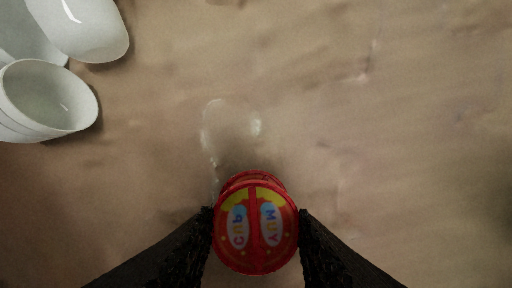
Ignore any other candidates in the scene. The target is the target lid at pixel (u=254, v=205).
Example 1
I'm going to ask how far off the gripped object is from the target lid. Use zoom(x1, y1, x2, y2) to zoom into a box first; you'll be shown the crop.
zoom(150, 108, 330, 288)
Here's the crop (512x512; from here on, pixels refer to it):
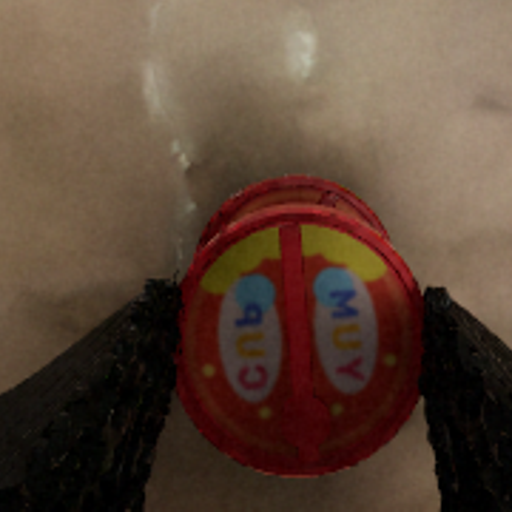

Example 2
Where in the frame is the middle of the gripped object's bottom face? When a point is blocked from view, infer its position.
(299, 329)

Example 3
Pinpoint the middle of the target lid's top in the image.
(296, 278)

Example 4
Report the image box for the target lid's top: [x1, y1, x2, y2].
[195, 176, 398, 381]

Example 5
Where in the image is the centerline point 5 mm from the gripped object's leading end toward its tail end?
(299, 340)

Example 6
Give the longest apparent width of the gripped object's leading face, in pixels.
254

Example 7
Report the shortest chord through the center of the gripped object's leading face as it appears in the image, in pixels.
248

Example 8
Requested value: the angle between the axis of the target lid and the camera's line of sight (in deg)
18

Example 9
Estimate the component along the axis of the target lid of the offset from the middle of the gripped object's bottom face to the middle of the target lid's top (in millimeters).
23.0

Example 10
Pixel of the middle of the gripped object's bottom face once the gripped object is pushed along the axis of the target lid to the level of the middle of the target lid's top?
(299, 288)

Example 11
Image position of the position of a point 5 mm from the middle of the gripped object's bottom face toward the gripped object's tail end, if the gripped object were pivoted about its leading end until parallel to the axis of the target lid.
(299, 340)

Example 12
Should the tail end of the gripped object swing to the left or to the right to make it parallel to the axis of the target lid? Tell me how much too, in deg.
0°

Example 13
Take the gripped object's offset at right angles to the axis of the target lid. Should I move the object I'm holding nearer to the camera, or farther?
I should move it nearer.

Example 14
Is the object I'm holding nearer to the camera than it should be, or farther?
It's farther than it should be.

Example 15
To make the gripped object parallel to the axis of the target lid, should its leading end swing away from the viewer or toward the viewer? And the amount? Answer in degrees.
1° toward

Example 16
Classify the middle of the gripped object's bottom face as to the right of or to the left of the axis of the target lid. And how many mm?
0.6 mm right
